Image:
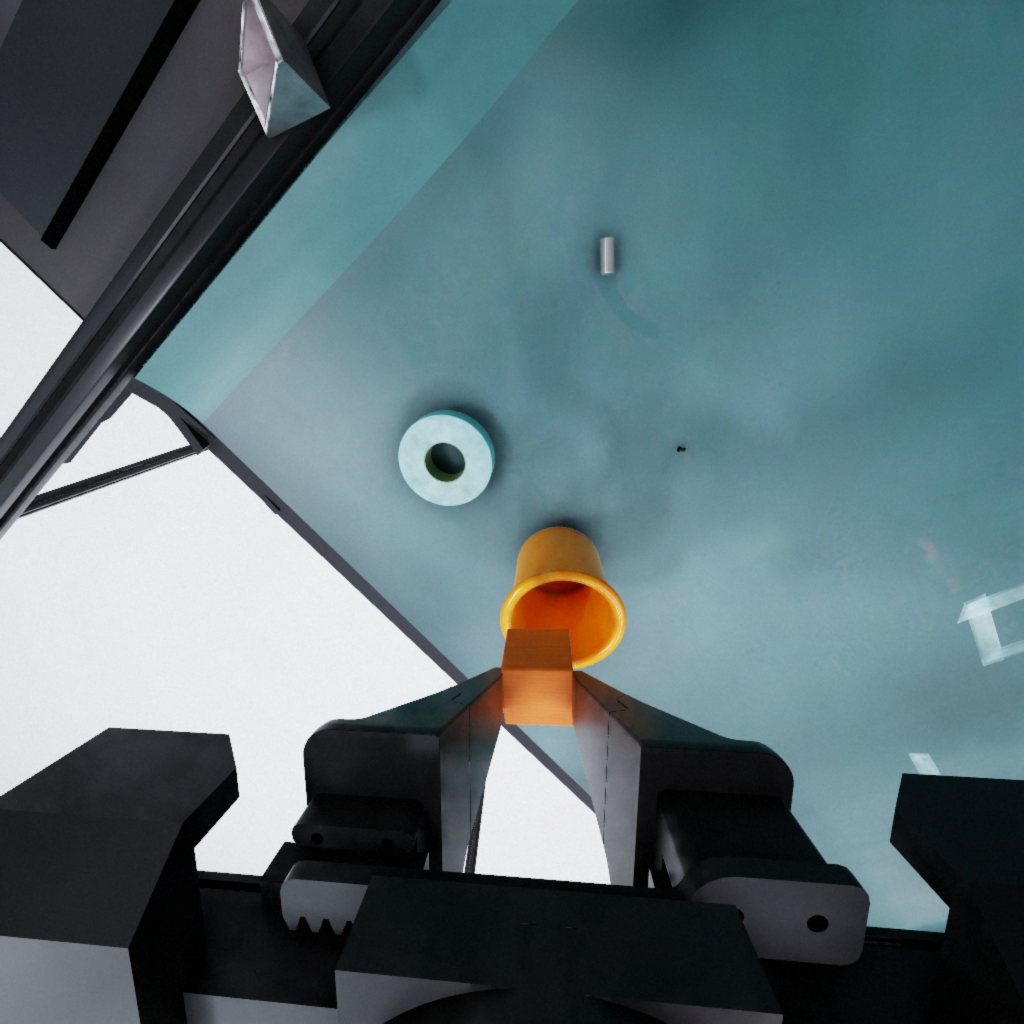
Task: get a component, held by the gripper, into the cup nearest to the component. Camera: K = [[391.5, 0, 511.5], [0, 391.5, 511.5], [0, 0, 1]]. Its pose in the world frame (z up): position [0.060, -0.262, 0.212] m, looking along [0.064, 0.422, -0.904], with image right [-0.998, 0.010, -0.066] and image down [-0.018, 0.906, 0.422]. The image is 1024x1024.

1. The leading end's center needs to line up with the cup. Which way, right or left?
Right

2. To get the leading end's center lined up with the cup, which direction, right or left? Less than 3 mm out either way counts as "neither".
Right

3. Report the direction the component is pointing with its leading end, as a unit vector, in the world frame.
[-0.02, 0.13, -0.99]

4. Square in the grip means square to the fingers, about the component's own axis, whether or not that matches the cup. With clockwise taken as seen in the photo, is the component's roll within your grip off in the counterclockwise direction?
Yes

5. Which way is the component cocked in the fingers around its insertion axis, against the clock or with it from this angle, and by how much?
Against the clock, 3°

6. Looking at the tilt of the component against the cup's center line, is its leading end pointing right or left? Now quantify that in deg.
1° right

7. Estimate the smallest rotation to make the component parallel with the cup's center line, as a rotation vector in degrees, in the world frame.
[-8, -1, 0]

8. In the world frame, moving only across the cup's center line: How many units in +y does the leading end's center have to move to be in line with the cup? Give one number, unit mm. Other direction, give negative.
+4.3

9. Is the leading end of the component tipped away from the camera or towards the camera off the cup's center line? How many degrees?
8° away

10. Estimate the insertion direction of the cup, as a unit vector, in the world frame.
[0.00, 0.00, -1.00]

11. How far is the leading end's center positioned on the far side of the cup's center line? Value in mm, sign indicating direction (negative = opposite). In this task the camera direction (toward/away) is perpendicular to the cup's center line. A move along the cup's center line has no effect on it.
-4.9
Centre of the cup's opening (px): [562, 625]
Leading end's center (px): [539, 653]
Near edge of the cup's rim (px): [561, 581]
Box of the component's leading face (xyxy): [507, 627, 570, 679]
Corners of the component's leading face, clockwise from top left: [507, 627], [569, 627], [570, 679], [510, 678]
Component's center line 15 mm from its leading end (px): [538, 678]
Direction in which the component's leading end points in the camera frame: [0.09, -0.30, 0.95]
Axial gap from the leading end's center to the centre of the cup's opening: 22.8 mm
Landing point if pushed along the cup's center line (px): [539, 617]
